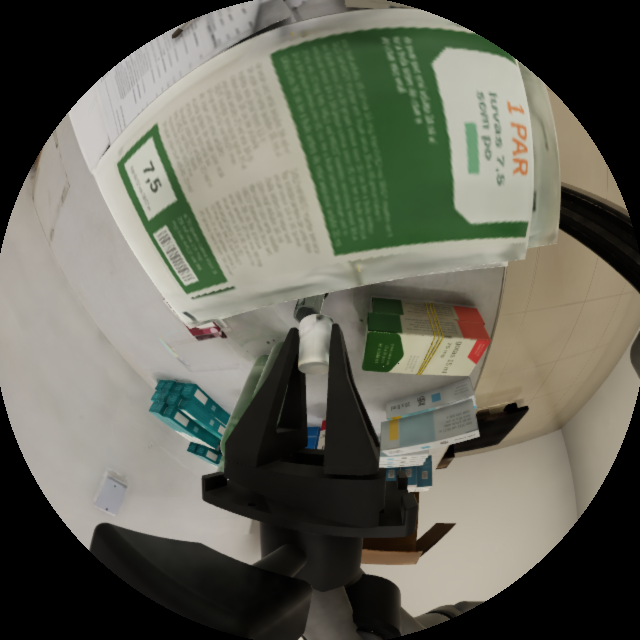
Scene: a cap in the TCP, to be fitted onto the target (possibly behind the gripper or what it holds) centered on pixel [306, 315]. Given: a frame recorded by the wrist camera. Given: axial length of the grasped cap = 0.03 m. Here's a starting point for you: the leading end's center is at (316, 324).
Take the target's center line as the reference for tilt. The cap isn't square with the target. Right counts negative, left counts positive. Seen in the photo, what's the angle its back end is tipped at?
-10°
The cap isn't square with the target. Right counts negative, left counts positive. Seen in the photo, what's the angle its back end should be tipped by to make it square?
10°
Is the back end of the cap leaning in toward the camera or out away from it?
away
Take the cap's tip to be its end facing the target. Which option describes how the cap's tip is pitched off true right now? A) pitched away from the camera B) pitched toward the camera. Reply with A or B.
B
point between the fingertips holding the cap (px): (316, 328)
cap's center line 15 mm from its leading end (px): (315, 345)
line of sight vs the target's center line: 41°
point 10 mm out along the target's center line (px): (302, 326)
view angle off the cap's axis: 54°
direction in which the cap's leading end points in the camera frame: [0.05, -0.80, 0.60]
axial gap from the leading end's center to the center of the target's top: 6.0 mm
